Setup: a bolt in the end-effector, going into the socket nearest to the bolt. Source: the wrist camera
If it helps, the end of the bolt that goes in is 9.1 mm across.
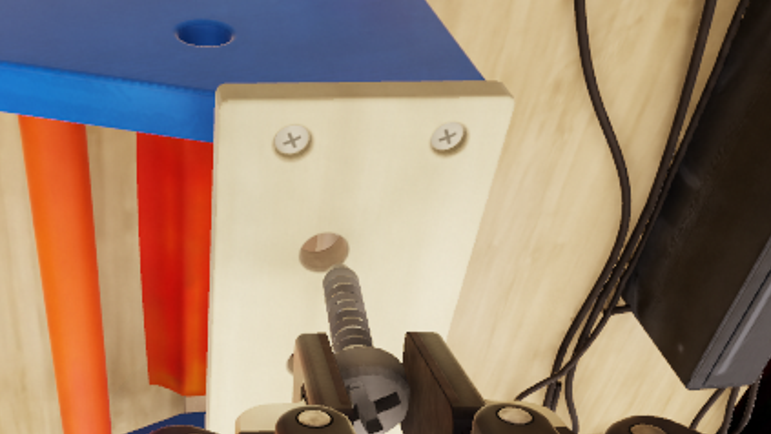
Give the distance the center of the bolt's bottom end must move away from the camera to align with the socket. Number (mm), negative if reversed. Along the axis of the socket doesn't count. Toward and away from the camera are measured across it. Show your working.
Leading end at (338, 272), socket at (324, 253)
Gap along the axis ≈ 6.6 mm
Pushed straight in, it lands at (333, 256)
Its miss has a component of 6.0 px away from the camera
Scale that way ≈ 2.94 px/mm
Offset = 6.0 / 2.94 = 2.0 mm
Final answer: -2.0

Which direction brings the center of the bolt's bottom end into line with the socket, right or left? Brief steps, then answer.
Leading end at (338, 272), socket at (324, 253)
Gap along the axis ≈ 6.6 mm
Pushed straight in, it lands at (333, 256)
Its miss has a component of 7.6 px right
Scale that way ≈ 3.91 px/mm
Offset = 7.6 / 3.91 = 1.9 mm
Final answer: Left

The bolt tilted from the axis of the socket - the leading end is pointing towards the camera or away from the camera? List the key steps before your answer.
Leading end at (338, 272)
50 mm back along its center line: (364, 409)
If it were straight, that would be at (391, 427)
The difference has a component of 22.9 px towards the camera
At about 3.02 px/mm, that's 22.9 / 3.02 = 7.6 mm
Its rear end leans asin(7.6 / 50) = 9° that way, so its leading end points away from the camera
Final answer: Away

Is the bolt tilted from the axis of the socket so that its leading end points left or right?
Right

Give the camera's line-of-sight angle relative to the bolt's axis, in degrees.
34

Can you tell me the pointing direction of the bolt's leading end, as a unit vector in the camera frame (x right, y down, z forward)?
[-0.03, -0.56, 0.82]

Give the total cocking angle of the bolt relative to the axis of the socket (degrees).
10
